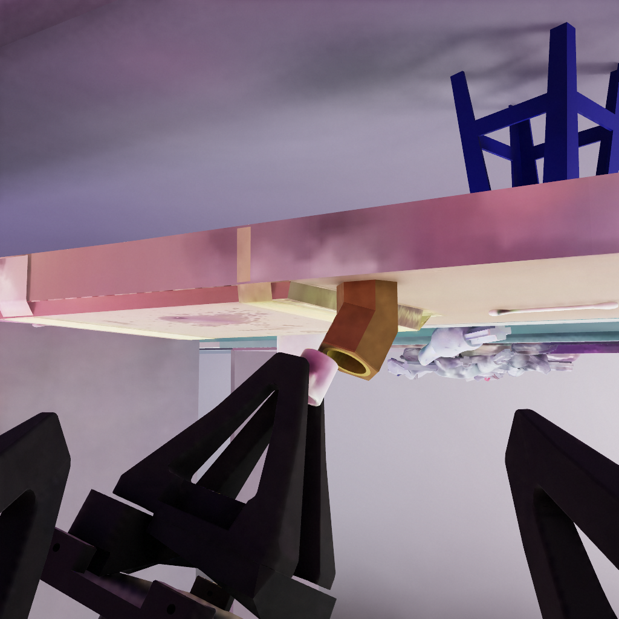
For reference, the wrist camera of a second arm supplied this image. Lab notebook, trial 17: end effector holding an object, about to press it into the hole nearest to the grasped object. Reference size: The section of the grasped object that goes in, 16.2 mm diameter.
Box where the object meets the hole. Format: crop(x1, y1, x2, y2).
crop(230, 260, 390, 420)
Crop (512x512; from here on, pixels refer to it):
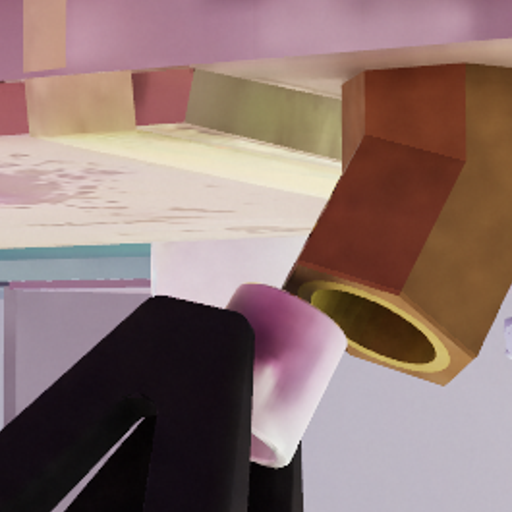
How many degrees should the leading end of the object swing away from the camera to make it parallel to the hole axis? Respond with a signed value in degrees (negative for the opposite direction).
1
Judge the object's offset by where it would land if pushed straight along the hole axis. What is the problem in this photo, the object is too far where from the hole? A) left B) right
A
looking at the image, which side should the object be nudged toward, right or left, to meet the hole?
right
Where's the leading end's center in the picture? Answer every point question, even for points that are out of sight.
[292, 315]
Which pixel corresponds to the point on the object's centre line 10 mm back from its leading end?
[256, 382]
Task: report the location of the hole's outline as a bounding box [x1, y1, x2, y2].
[311, 289, 436, 364]
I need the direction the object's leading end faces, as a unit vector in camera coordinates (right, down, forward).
[0.46, -0.81, 0.37]
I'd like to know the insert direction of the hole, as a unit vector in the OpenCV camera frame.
[0.45, -0.81, 0.38]
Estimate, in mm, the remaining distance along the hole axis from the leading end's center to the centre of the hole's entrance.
3 mm
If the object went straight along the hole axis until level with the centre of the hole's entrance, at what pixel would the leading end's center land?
[304, 293]
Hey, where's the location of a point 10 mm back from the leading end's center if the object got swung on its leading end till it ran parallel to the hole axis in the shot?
[257, 382]
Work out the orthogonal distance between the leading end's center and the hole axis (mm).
10
